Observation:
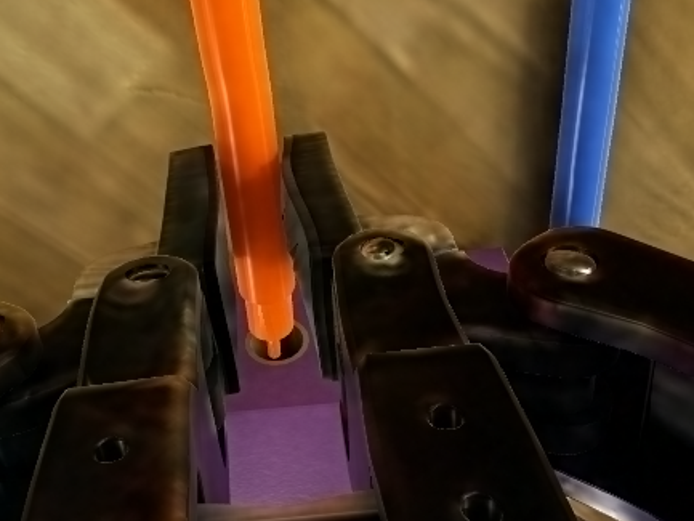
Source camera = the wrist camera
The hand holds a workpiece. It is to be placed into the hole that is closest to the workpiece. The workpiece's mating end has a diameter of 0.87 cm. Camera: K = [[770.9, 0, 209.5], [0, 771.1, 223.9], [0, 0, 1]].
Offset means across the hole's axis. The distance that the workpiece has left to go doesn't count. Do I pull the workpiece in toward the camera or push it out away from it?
Push it out away from the camera, 8.8 mm.
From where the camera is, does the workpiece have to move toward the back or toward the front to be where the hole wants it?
back
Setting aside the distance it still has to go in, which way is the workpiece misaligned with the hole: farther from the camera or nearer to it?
Nearer
